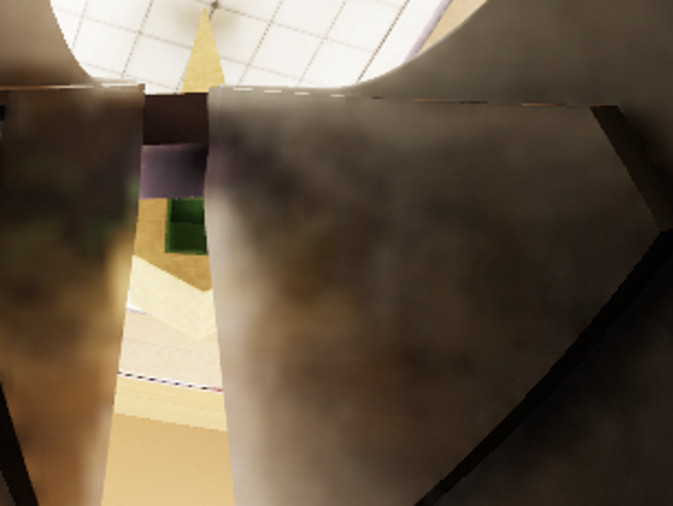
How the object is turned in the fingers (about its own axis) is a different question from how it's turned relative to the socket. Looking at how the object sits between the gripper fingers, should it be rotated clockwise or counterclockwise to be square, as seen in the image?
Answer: Clockwise

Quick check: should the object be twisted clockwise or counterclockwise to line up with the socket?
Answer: clockwise

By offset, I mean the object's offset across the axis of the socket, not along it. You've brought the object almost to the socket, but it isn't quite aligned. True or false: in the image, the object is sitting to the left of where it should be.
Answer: True

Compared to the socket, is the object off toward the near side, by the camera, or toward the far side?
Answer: Toward the near side, 3.9 mm.
